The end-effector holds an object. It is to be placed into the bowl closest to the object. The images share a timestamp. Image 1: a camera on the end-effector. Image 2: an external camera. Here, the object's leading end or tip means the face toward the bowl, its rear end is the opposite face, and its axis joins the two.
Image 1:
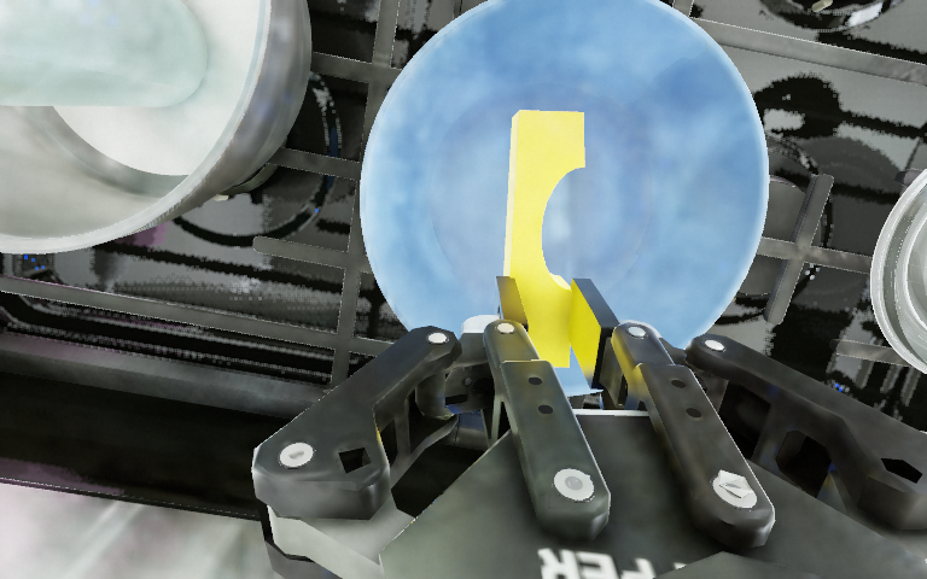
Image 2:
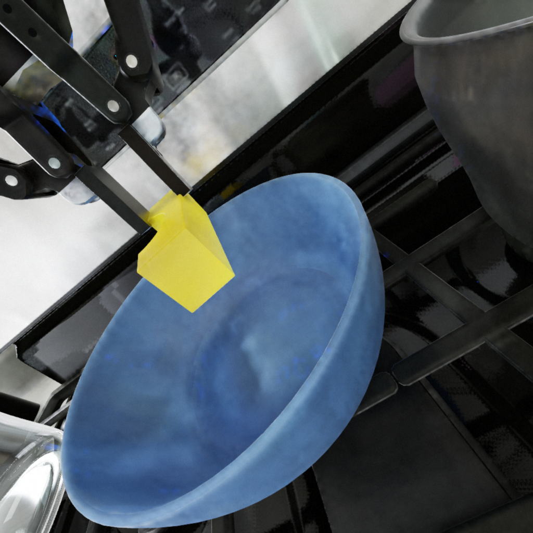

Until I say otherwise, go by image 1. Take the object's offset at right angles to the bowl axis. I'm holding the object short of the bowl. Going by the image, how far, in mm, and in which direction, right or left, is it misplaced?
12.5 mm, left
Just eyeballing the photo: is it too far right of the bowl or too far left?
It's too far left.
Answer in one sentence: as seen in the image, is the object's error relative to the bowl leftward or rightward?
Its error is leftward.
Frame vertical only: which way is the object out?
Toward the bottom
